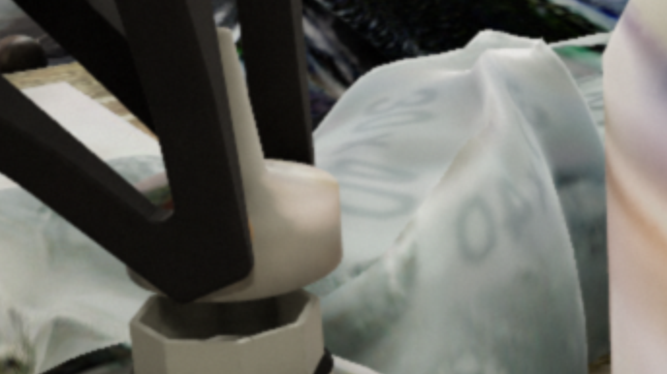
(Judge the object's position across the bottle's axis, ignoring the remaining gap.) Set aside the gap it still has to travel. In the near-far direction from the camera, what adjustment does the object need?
Move it nearer the camera.
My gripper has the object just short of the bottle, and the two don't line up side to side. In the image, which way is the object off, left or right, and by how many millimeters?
Right, 2.5 mm
